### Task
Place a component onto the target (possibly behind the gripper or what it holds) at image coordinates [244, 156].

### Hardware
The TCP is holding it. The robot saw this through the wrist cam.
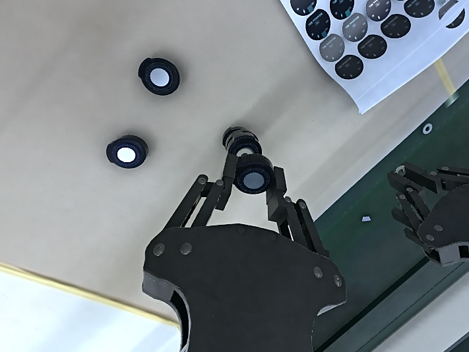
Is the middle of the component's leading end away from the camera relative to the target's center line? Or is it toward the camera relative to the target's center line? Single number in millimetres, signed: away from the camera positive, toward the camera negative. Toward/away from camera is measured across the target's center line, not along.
2.0
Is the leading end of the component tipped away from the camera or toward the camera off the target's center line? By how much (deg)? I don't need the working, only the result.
5° toward
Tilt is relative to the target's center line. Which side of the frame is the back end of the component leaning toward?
Left
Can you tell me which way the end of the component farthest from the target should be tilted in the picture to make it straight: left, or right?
Right
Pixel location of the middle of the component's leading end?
(252, 169)
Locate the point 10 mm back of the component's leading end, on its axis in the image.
(252, 178)
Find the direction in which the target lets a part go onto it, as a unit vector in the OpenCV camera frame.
[-0.22, -0.32, 0.92]
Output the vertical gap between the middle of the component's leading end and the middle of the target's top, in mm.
20.4
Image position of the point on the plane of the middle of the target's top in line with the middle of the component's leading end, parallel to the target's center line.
(247, 158)
